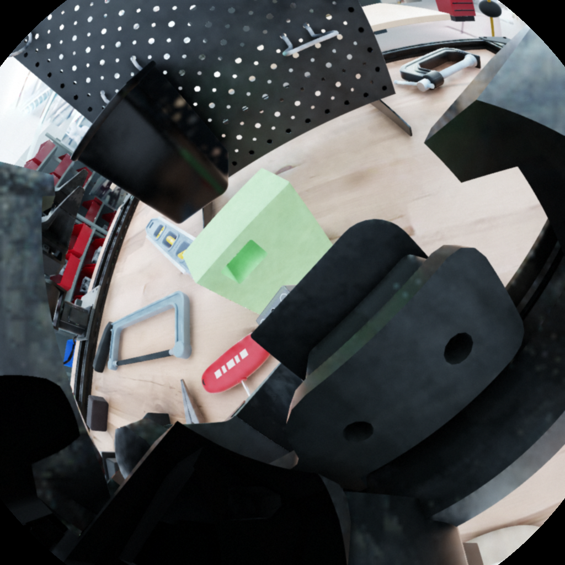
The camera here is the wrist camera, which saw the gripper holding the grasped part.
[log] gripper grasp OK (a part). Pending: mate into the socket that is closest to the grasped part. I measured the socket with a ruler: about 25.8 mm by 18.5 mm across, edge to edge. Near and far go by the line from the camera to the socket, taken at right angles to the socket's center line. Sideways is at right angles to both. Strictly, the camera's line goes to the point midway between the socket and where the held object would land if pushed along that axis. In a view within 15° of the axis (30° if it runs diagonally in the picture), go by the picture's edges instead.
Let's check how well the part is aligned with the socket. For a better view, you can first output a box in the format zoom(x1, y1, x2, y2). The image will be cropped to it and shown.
zoom(200, 210, 330, 340)
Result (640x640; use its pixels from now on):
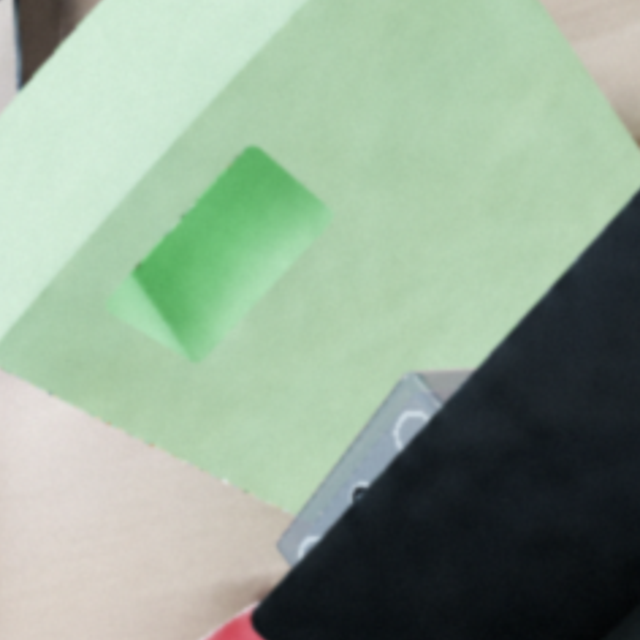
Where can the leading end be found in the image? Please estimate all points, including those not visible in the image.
(385,453)
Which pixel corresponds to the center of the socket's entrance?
(222,259)
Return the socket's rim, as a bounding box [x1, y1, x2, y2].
[100, 140, 337, 365]
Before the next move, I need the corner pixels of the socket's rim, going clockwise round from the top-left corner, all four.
(251,140), (337,215), (198,365), (100,306)
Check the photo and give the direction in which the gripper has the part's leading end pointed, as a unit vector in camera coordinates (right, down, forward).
[-0.60, -0.69, 0.41]
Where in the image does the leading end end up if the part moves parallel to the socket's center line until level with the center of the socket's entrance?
(223,255)
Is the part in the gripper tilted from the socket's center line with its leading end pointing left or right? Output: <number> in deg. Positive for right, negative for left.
0
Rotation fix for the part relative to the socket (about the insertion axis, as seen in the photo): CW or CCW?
CW
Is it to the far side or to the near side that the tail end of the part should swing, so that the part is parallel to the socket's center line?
near side
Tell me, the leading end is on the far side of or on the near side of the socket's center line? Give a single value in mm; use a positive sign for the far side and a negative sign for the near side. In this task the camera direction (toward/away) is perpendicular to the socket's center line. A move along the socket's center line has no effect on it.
-0.4
